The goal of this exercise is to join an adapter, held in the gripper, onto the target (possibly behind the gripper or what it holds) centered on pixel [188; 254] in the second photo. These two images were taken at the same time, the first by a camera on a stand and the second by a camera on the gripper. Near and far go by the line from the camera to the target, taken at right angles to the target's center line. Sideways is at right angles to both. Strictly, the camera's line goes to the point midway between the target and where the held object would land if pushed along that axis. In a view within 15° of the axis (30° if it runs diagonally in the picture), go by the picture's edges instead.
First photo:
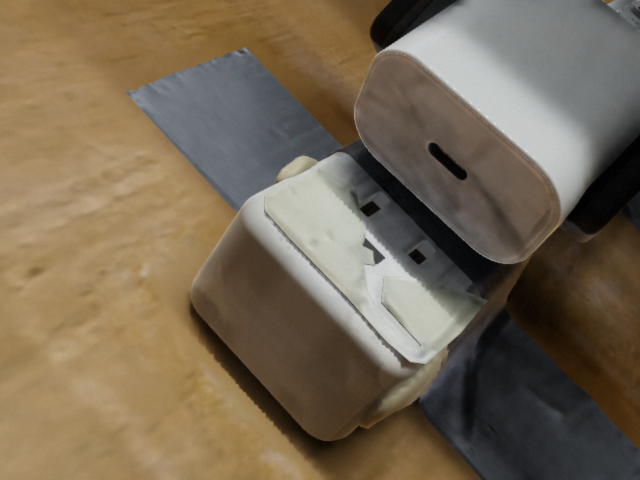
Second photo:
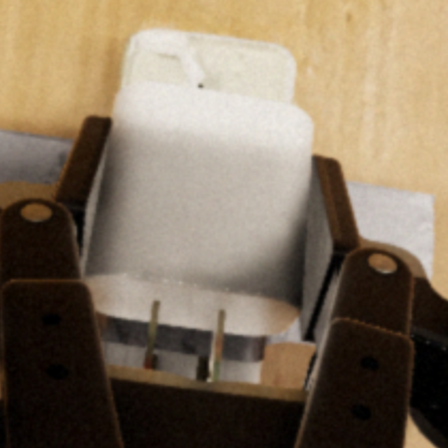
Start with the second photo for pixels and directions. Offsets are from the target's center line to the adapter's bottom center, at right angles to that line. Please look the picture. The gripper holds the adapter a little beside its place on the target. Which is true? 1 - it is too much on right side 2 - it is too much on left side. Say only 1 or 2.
1
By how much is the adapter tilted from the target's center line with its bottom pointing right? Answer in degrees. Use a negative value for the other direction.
-6
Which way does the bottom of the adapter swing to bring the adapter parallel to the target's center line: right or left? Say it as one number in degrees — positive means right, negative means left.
6
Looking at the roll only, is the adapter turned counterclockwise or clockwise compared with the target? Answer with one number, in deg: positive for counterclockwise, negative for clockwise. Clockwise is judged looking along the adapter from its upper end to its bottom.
-1
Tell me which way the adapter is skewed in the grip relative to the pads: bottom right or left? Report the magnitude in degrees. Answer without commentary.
0°
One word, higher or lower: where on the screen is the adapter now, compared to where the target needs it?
higher
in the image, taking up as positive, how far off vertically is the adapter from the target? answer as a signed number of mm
+4 mm
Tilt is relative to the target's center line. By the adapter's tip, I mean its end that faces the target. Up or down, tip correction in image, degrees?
Up 20°
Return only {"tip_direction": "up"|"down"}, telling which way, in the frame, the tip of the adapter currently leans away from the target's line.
{"tip_direction": "down"}
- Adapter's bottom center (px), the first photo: [486, 148]
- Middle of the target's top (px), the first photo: [462, 181]
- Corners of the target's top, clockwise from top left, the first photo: [339, 148], [446, 95], [566, 210], [484, 293]
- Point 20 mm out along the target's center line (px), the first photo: [522, 115]
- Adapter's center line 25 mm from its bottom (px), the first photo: [542, 65]
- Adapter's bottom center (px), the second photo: [192, 236]
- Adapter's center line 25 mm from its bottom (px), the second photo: [207, 188]
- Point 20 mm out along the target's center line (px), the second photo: [188, 253]
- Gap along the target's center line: 11 mm
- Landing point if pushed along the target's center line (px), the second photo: [192, 238]
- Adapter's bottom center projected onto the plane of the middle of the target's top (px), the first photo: [453, 185]
